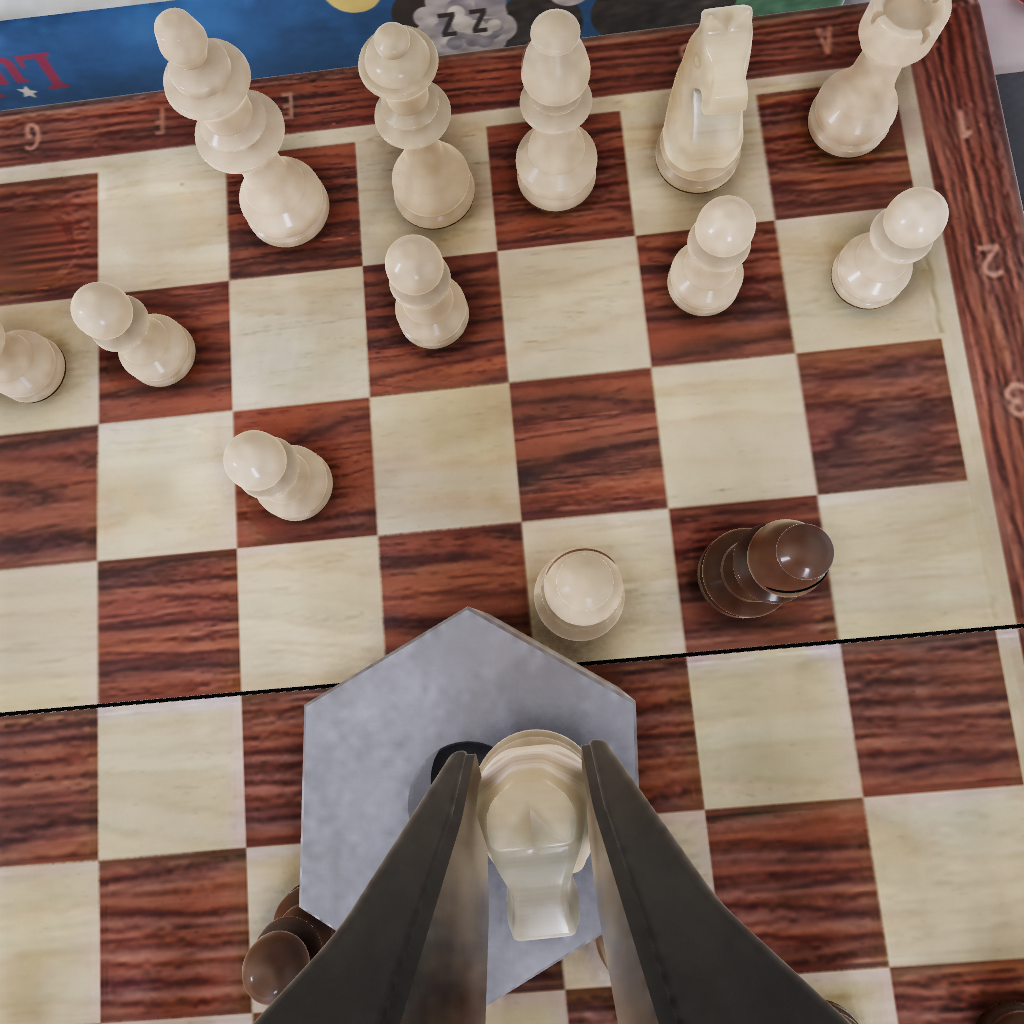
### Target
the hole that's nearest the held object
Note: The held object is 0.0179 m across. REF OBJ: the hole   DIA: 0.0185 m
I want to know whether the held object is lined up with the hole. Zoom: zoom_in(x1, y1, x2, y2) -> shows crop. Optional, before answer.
zoom_in(300, 614, 710, 1024)
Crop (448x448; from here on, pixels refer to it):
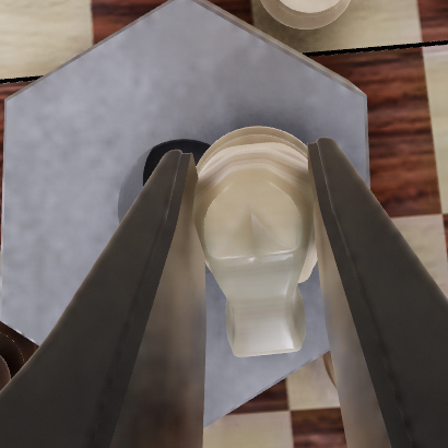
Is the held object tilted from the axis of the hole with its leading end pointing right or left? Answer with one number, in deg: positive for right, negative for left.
-1
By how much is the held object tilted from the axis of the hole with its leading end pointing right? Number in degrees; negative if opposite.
-1
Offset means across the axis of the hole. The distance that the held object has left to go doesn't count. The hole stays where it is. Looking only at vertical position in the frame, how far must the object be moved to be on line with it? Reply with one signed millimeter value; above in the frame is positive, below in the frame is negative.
-3 mm
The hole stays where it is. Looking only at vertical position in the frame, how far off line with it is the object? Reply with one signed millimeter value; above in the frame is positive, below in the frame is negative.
+3 mm
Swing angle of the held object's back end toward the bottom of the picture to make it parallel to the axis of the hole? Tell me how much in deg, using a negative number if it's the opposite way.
-1
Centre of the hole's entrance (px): (183, 207)
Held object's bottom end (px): (258, 196)
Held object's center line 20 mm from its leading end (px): (258, 236)
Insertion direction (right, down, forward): [0.06, 0.16, 0.99]
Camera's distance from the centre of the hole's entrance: 12.9 cm
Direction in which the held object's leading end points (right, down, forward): [0.03, 0.14, 0.99]
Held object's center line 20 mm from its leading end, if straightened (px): (253, 231)
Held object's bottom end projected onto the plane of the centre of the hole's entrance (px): (260, 184)
